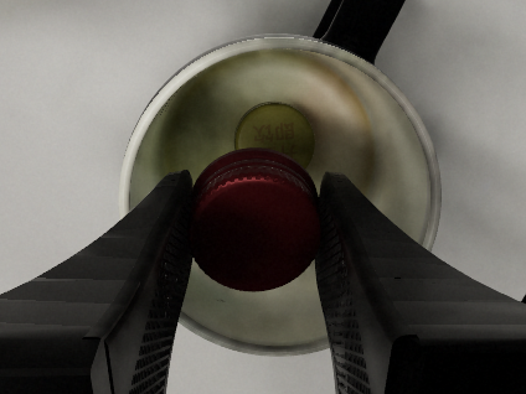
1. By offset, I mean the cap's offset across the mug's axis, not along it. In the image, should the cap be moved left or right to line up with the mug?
Right

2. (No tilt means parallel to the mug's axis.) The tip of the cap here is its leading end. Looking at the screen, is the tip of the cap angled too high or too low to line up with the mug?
Too high

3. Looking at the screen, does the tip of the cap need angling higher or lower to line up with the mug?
Lower
